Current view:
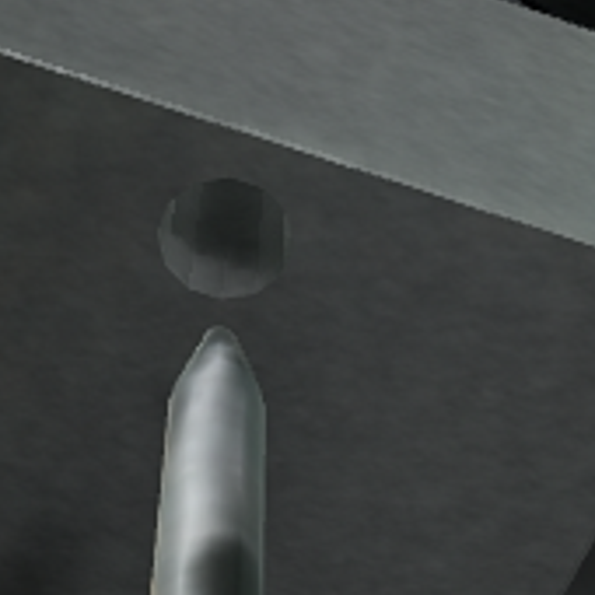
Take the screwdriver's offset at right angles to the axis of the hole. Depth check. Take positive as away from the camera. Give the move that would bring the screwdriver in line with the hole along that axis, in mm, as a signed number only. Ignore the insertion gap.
+5
